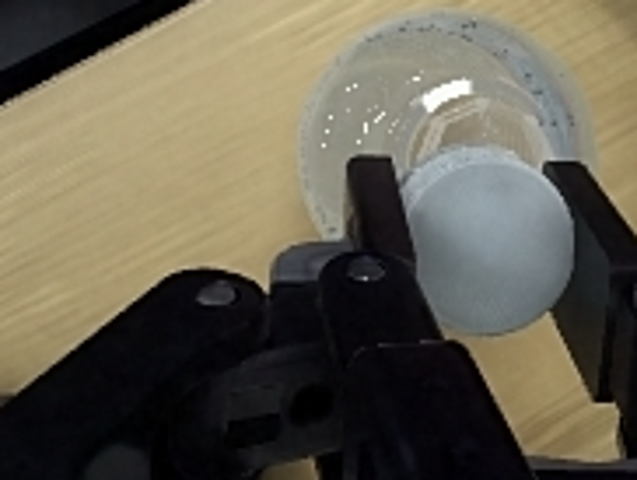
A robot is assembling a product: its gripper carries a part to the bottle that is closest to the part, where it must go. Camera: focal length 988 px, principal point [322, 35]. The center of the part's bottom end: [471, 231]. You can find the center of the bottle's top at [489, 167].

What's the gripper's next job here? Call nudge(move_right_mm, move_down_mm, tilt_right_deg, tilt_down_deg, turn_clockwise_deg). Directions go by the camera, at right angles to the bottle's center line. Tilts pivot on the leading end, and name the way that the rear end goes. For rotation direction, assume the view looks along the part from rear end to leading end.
nudge(4.7, -9.8, 0, -4, 0)

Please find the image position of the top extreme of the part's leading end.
[471, 141]

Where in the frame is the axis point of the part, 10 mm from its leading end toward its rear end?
[484, 244]

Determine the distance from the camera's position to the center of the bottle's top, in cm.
17.2 cm

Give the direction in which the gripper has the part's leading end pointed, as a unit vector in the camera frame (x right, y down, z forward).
[-0.04, 0.00, 1.00]

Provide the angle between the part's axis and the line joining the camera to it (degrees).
15°

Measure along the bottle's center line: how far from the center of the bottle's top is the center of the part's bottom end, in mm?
Unclear from nearly end-on: about 0 to 12 mm. A side view would help.

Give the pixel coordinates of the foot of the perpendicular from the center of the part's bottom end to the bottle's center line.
[500, 169]

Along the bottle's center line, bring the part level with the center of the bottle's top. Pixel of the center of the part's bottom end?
[462, 225]
